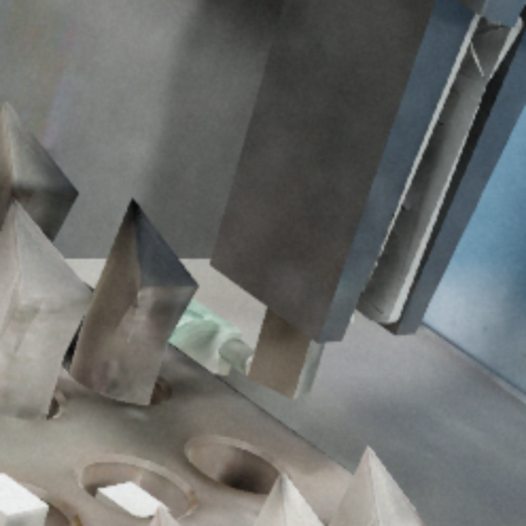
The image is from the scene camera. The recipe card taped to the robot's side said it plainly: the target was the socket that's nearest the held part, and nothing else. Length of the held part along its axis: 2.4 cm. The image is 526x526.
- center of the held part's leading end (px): [281, 383]
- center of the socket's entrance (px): [239, 464]
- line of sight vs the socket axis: 63°
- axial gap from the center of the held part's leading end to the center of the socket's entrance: 12 mm
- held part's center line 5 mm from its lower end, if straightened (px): [294, 348]
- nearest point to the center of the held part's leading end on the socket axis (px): [268, 383]
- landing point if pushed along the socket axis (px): [252, 464]
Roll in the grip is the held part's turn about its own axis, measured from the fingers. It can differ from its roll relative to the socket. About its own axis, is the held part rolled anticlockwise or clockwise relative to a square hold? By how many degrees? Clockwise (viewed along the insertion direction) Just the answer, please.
anticlockwise, 14°
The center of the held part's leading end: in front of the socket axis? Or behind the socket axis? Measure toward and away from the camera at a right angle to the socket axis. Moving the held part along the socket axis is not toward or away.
behind
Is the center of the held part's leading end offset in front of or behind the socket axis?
behind
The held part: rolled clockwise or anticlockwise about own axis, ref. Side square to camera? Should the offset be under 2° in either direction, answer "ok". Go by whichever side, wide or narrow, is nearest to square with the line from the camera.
clockwise
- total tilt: 4°
